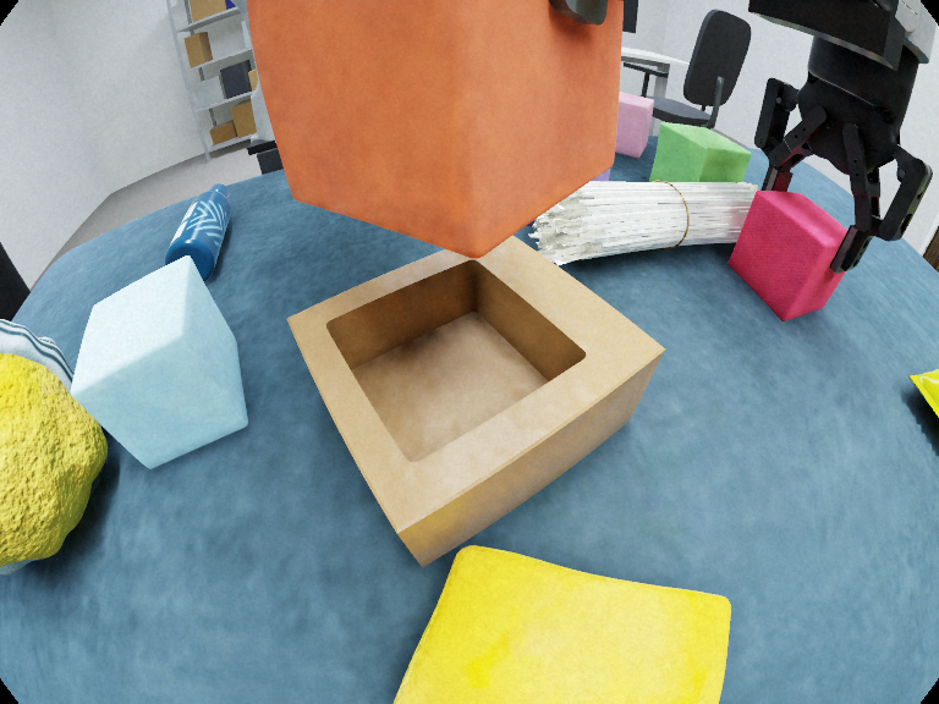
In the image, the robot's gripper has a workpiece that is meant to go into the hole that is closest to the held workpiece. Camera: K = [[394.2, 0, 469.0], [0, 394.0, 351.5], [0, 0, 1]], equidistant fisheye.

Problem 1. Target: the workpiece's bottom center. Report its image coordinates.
[455, 176]
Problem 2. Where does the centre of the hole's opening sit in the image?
[448, 338]
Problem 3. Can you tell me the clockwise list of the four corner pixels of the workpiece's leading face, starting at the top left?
[292, 202], [445, 136], [614, 169], [478, 266]
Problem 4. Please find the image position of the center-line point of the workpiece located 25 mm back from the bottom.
[448, 92]
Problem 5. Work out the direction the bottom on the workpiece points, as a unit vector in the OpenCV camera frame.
[0.06, 0.70, 0.72]
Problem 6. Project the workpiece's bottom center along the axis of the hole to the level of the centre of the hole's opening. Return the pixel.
[463, 323]
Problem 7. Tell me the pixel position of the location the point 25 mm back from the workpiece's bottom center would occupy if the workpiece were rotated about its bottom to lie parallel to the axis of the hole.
[451, 93]
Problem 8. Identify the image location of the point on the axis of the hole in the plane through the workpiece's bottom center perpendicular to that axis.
[435, 188]
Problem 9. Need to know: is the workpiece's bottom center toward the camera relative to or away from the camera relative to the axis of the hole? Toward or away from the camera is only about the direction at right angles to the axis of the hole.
away
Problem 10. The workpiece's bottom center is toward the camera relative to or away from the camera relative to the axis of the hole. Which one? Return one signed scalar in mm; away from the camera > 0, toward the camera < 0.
7.4
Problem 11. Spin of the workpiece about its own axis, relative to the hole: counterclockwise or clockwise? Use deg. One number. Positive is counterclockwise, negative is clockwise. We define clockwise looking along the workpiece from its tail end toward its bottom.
17
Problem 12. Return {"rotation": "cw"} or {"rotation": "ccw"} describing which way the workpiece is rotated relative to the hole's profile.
{"rotation": "ccw"}
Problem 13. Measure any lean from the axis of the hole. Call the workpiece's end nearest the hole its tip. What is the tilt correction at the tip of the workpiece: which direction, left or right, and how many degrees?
Left, 2°
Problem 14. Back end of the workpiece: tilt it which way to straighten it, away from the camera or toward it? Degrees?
Toward the camera, 3°
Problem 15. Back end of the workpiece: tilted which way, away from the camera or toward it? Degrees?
Away from the camera, 3°
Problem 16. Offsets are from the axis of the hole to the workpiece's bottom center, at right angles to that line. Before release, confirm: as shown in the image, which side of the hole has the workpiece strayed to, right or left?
Right
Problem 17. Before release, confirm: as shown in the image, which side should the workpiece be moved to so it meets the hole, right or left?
Left
